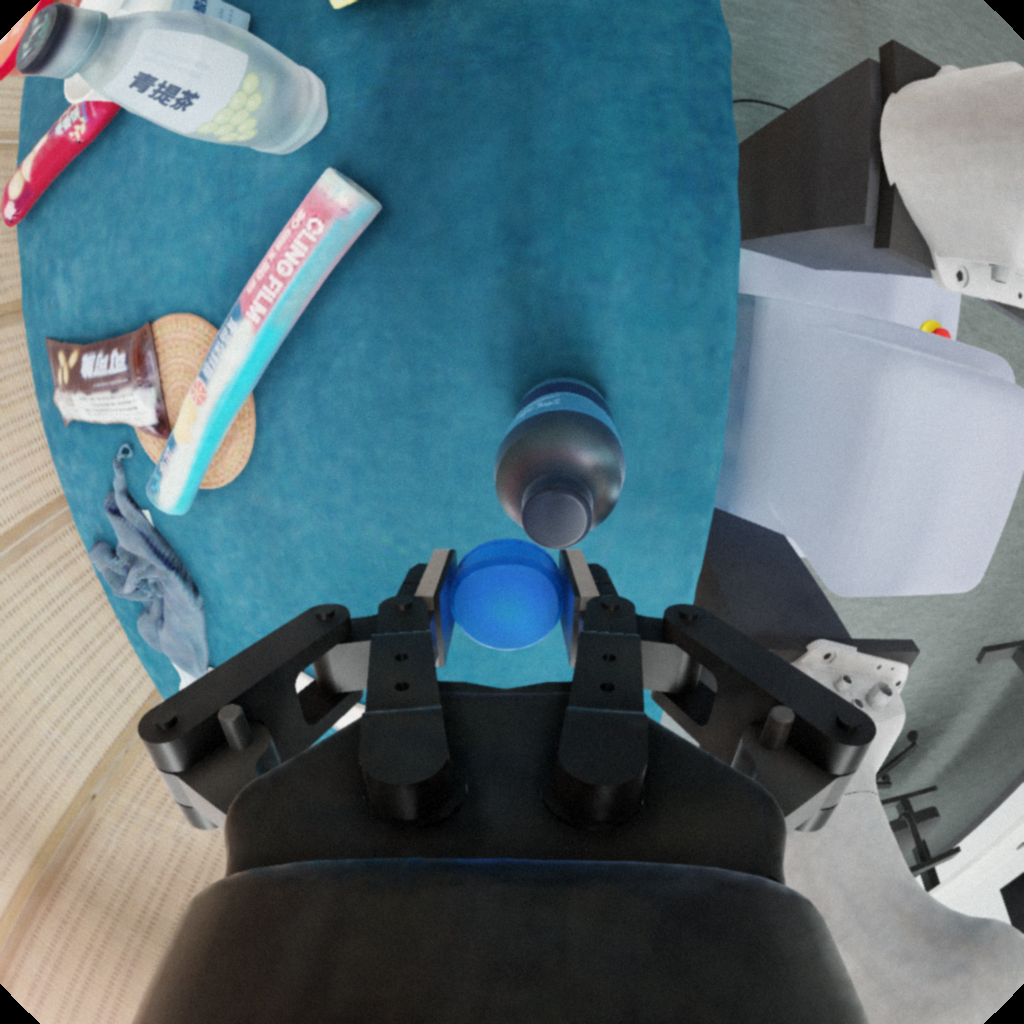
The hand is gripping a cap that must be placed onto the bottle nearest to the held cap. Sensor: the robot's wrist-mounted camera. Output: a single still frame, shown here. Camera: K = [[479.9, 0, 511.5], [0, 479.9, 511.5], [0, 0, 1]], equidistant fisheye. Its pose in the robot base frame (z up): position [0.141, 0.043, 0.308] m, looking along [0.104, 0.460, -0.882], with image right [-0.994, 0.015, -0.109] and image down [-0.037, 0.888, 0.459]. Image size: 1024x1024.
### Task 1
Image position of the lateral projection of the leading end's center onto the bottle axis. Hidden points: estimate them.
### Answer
x=552, y=579
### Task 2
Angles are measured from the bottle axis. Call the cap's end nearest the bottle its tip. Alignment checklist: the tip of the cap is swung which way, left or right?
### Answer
left
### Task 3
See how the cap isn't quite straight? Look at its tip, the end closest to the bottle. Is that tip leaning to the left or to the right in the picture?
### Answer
Left
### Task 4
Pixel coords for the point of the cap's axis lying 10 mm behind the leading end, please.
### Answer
x=507, y=599
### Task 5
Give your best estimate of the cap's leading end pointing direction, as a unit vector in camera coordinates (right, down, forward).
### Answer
[-0.01, -0.31, 0.95]
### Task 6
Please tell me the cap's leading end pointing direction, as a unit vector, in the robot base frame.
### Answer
[0.12, 0.16, -0.98]
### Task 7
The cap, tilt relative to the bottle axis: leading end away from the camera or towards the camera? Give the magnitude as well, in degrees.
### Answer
10 deg away
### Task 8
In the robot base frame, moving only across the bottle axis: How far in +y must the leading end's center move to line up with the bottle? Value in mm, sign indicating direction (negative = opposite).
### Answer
-2.9
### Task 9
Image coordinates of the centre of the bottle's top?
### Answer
x=556, y=521
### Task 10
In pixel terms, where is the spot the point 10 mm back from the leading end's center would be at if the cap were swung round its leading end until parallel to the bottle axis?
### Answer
x=503, y=603
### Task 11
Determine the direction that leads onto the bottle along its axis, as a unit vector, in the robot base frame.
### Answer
[0.00, 0.00, -1.00]
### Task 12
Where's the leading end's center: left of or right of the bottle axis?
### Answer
left
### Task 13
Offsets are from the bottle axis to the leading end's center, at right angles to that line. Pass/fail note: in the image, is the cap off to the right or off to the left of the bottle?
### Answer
Off to the left
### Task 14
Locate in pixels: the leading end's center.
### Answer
x=507, y=584
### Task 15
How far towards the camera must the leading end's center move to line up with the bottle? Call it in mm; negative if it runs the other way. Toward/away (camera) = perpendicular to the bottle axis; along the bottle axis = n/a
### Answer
4.4
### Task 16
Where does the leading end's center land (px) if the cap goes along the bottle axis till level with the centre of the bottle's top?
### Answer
x=519, y=526
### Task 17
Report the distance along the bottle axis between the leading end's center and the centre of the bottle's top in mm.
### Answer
38.9 mm
